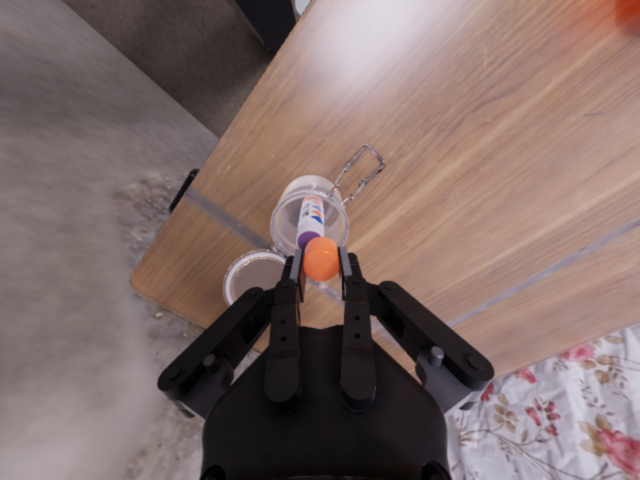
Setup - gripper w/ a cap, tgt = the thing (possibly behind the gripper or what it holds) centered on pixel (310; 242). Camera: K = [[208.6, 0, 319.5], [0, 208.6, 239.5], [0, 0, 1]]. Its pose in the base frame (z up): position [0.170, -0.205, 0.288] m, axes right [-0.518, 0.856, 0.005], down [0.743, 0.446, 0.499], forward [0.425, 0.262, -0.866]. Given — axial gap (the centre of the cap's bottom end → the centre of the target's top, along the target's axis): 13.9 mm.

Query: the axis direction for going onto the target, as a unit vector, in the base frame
[0.00, 0.00, -1.00]
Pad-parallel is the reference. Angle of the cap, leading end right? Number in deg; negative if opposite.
0
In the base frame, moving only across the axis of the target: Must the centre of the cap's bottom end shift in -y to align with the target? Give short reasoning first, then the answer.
Move right ≈ -10.1 mm, along [-0.49, 0.87, 0.00]
Move away from the camera ≈ -0.1 mm, along [0.87, 0.49, 0.00]
y: -10.1 × 0.87 + -0.1 × 0.49 = -8.8 mm
So: Yes
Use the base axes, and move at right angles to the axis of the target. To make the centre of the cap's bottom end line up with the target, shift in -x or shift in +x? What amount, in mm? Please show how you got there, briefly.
Move right ≈ -10.1 mm, along [-0.49, 0.87, 0.00]
Move away from the camera ≈ -0.1 mm, along [0.87, 0.49, 0.00]
x: -10.1 × -0.49 + -0.1 × 0.87 = 4.9 mm
So: 4.9 mm +x
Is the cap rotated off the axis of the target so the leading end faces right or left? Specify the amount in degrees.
1° right
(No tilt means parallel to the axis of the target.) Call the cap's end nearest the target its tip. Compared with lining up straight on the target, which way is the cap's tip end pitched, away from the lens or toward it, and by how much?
Away from the lens, 6°
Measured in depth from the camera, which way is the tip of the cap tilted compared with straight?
Away from the camera
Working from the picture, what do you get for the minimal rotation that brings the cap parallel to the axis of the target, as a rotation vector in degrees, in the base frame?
[-4, 5, 0]
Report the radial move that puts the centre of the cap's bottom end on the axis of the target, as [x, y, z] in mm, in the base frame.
[4.9, -8.9, 0.0]
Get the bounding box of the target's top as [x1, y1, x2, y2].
[296, 230, 323, 254]
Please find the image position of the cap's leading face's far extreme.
(320, 265)
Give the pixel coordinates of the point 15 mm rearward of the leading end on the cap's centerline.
(321, 260)
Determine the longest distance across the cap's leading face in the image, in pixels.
32
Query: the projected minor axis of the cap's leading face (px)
29
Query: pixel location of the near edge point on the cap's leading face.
(322, 236)
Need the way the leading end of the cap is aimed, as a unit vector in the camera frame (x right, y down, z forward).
[0.01, -0.41, 0.91]
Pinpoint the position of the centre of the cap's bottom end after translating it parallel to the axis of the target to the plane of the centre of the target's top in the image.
(321, 242)
